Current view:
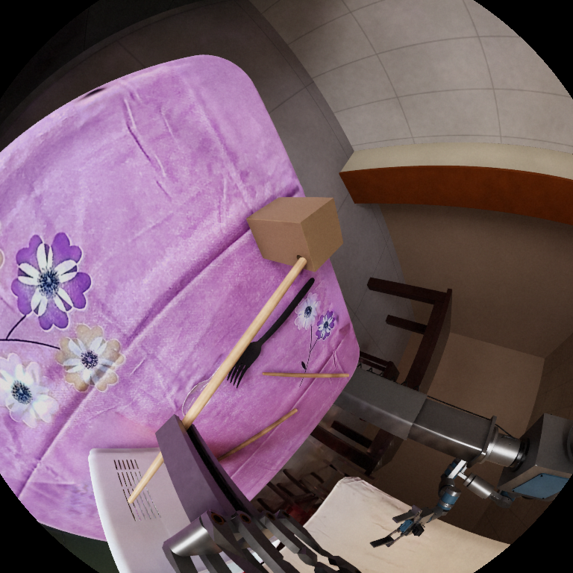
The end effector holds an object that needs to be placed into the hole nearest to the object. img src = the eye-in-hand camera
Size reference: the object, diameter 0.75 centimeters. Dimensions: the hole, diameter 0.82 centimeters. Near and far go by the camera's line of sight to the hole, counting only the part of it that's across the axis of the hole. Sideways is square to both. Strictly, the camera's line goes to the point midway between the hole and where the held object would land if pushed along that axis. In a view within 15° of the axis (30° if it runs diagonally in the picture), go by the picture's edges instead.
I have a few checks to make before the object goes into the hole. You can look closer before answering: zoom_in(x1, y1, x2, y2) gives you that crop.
zoom_in(240, 210, 340, 310)
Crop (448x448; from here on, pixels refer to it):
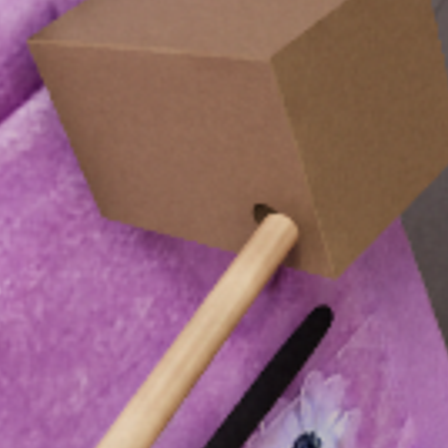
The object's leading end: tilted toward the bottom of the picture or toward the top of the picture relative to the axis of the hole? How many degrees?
9 degrees up
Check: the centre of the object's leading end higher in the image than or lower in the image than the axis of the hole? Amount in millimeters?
3.1 mm lower
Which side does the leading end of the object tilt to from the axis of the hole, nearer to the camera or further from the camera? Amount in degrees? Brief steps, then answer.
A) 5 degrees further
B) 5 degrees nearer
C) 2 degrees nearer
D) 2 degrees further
If it were straight, the object would be seen about 56° from end-on
It's seen about 51° from end-on
Its rear end leans 56 - 51 = 5° nearer to the camera, so its leading end points further from the camera
Answer: A
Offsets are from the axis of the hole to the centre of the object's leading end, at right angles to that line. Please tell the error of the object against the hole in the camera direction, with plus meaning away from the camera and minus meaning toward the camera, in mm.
-4.1 mm
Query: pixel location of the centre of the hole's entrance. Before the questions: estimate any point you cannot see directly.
(268, 220)
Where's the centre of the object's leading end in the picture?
(283, 226)
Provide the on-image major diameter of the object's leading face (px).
38
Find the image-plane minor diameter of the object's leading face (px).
24
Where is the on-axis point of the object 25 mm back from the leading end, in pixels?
(222, 310)
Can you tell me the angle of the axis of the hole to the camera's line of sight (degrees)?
56
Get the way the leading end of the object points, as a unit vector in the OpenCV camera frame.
[0.50, -0.69, 0.52]
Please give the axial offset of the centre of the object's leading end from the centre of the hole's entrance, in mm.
1.2
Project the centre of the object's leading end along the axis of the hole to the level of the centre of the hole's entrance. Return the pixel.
(286, 223)
